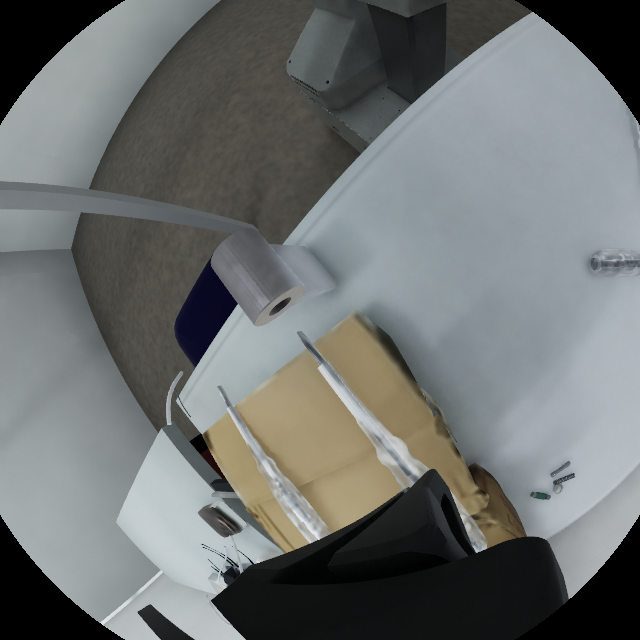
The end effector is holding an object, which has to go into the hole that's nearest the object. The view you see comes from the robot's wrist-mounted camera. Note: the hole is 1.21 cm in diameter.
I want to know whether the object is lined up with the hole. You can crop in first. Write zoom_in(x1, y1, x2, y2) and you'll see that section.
zoom_in(210, 270, 350, 410)
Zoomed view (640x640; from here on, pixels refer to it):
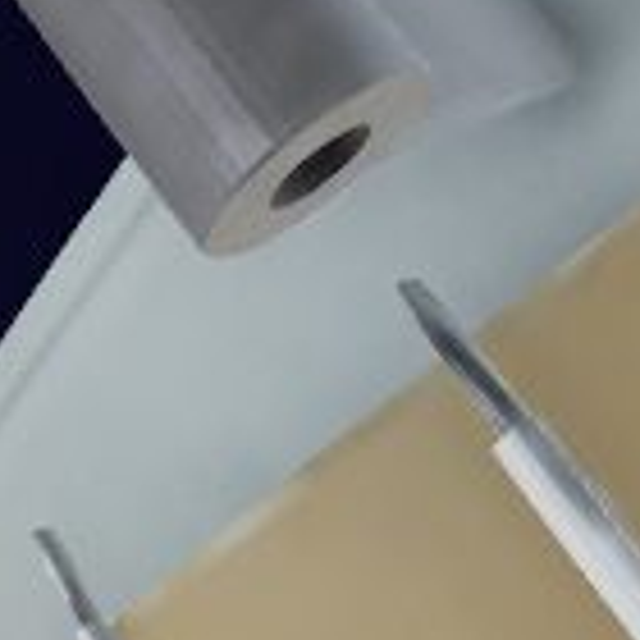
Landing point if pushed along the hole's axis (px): (316, 170)
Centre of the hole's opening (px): (321, 167)
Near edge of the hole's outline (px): (310, 154)
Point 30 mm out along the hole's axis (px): (526, 417)
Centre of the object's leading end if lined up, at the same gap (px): (411, 279)
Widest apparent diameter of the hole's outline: 129 px
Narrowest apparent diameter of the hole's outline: 31 px
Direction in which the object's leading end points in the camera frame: [-0.60, -0.77, 0.23]
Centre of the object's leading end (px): (407, 282)

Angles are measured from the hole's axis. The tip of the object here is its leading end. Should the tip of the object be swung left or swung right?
It should be swung left.

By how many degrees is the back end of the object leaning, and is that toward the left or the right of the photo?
2°, toward the left.

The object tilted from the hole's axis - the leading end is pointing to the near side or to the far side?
Far side

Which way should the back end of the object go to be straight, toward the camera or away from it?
Away from the camera, by 7°.
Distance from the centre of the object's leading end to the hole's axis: 0.5 mm
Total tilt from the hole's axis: 7°
